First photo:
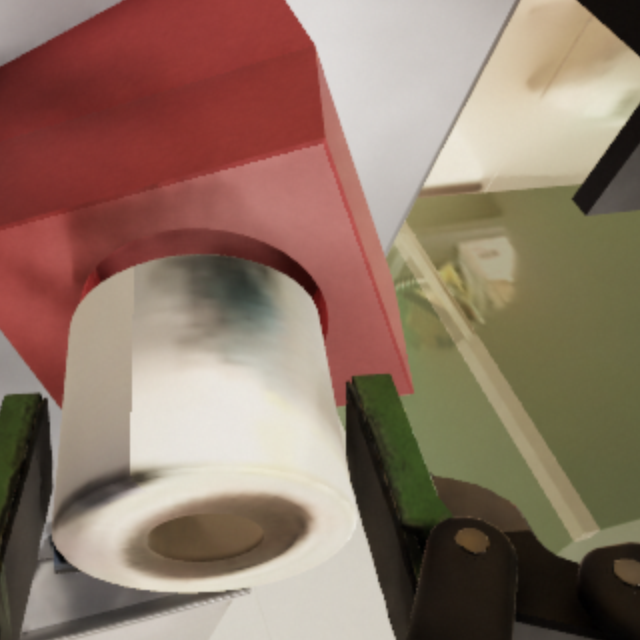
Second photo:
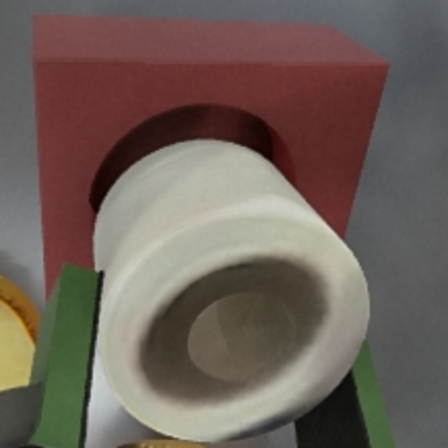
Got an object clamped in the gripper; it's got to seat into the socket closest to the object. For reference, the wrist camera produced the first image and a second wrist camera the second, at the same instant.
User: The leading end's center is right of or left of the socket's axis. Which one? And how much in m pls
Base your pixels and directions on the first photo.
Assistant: Left, 0.002 m

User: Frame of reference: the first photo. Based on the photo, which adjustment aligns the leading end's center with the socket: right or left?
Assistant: Right

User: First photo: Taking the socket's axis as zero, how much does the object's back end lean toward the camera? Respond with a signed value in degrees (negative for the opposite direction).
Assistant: -6

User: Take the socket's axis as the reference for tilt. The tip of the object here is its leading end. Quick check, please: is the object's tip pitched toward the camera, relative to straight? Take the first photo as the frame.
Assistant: Yes

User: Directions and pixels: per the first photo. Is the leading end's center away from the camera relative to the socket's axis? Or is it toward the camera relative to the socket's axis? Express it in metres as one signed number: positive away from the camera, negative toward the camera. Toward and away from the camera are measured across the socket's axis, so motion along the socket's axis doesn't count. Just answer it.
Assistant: -0.006

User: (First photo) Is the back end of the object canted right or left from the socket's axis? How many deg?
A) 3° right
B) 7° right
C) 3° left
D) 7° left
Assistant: B

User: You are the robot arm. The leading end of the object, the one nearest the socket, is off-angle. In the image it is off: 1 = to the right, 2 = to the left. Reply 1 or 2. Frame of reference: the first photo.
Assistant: 2
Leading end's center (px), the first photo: (195, 333)
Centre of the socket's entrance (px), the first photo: (203, 322)
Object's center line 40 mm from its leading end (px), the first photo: (203, 503)
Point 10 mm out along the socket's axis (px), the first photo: (200, 354)
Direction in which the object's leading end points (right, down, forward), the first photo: [-0.04, -0.69, 0.73]
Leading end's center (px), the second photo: (198, 238)
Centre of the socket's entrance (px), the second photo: (196, 203)
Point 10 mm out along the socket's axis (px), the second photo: (205, 222)
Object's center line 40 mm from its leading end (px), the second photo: (233, 320)
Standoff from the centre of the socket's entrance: 0.009 m
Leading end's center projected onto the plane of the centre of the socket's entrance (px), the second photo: (191, 221)
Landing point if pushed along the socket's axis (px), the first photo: (197, 305)

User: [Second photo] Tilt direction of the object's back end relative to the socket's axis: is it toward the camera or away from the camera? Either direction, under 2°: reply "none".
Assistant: Toward

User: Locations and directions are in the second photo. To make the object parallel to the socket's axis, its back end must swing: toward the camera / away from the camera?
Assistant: Away
